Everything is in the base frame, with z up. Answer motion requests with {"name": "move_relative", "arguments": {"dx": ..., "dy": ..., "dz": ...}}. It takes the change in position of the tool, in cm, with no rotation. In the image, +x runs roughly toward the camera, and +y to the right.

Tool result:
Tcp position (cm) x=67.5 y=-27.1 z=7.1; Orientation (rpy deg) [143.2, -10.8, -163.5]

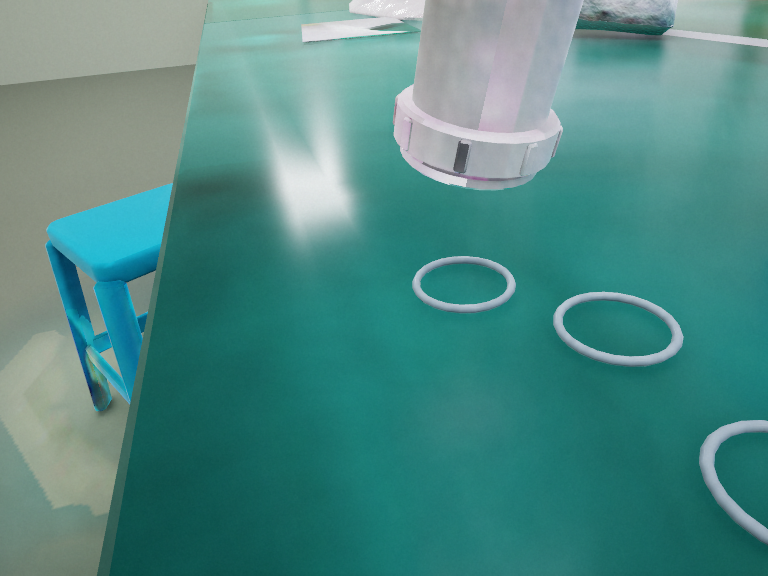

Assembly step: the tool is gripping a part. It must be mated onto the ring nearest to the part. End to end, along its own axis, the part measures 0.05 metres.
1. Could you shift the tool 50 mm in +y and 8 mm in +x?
{"name": "move_relative", "arguments": {"dx": 0.8, "dy": 5.0, "dz": 0.0}}

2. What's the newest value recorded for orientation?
[143.2, -10.8, -163.5]
